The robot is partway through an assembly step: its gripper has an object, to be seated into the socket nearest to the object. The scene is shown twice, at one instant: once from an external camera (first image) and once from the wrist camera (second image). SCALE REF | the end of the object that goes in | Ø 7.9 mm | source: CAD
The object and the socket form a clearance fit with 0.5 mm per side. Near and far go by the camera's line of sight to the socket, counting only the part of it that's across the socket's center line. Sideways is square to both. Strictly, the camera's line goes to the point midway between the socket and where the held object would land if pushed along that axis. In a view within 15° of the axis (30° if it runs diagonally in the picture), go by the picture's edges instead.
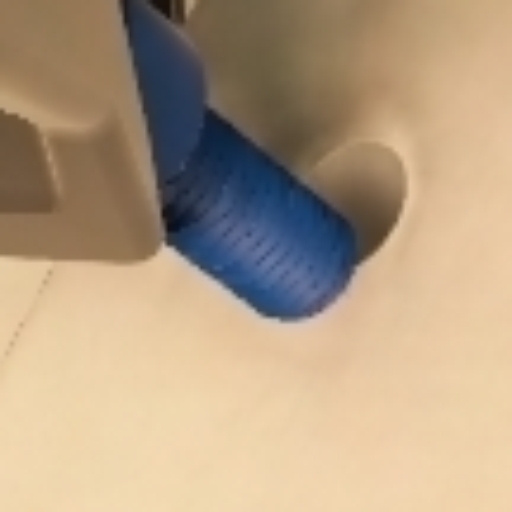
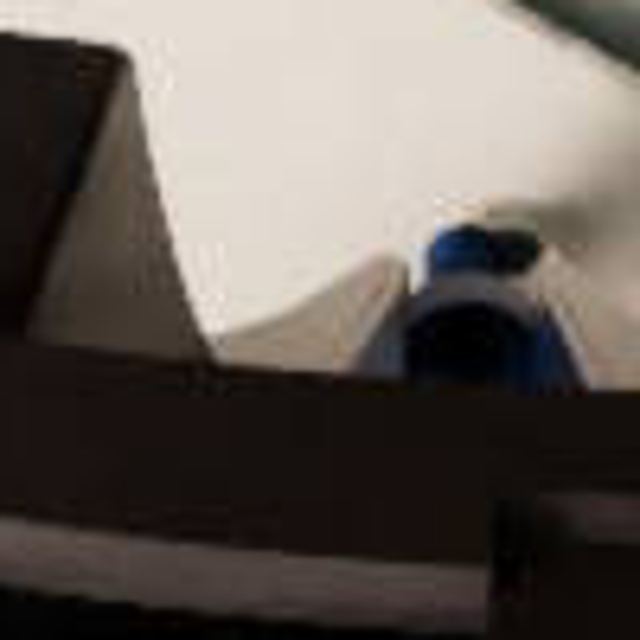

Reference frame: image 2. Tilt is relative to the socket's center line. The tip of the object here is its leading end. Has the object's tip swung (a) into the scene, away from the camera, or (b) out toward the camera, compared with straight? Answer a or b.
b

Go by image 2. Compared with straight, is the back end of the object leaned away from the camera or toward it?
Away from the camera

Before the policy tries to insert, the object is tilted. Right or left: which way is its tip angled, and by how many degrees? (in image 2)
Right, 2 degrees

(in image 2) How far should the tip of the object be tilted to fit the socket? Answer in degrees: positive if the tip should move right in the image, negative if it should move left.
-2°

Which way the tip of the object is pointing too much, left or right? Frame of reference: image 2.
It points too much to the right.

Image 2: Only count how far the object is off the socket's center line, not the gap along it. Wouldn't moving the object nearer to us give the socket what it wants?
No

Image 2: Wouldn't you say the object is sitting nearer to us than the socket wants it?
Yes

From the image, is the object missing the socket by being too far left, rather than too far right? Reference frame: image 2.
Yes
